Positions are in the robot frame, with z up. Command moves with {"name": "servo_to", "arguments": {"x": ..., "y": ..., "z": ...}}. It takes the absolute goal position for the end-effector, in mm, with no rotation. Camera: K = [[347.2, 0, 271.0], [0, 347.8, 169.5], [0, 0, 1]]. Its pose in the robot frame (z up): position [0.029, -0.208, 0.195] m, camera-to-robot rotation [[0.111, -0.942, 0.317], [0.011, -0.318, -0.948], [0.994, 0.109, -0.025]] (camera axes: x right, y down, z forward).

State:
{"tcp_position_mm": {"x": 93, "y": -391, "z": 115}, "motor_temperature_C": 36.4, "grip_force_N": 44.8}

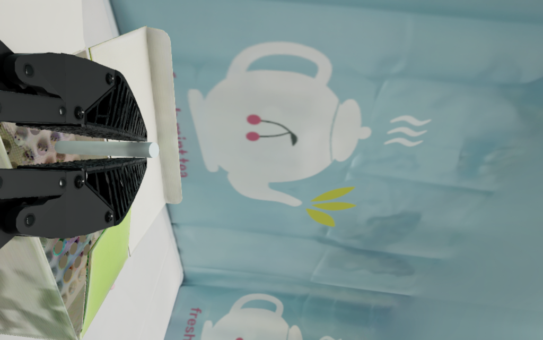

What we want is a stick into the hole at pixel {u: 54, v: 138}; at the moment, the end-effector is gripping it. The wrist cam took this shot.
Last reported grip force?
44.8 N
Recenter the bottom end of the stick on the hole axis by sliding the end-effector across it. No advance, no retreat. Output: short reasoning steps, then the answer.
Now at {"x": 93, "y": -391, "z": 115}
Move by {"x": 5, "y": 1, "z": 0}
x: 93 + 5 = 98
y: -391 + 1 = -390
z: 115 + 0 = 115
Answer: {"name": "servo_to", "arguments": {"x": 98, "y": -390, "z": 115}}
